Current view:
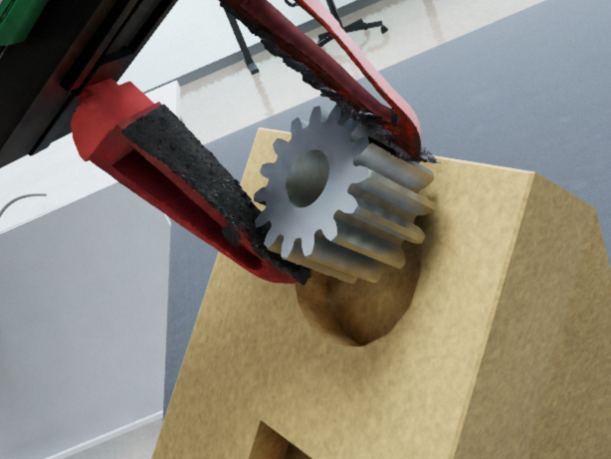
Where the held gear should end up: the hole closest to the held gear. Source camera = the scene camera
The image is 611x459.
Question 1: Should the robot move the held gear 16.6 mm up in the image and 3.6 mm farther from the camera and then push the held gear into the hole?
Not yet. That move goes the wrong way. Tilt the held gear's tail end 3.2° down in the image and 4.7° closer to the camera, pivoting on its leading end. Shift the held gear 16.6 mm down in the image and 3.6 mm farther from the camera. Then guide it straight in.
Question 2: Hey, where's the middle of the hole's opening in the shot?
[351, 264]
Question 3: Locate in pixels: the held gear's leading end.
[371, 208]
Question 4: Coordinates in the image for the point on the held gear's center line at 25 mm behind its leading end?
[307, 178]
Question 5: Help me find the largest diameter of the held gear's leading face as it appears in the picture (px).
153 px
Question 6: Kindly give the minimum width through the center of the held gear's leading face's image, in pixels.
112 px
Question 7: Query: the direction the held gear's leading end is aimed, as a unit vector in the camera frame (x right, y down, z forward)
[0.77, 0.35, 0.54]
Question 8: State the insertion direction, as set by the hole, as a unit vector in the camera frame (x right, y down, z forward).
[0.74, 0.29, 0.61]
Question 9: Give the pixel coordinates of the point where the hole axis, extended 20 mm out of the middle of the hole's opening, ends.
[304, 251]
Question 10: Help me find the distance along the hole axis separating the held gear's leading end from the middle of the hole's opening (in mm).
3.7 mm
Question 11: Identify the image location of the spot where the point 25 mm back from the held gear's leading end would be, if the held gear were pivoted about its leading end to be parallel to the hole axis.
[310, 185]
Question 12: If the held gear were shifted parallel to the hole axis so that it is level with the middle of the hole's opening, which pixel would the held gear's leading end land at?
[379, 211]
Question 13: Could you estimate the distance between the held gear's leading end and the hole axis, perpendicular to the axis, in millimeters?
17.0 mm
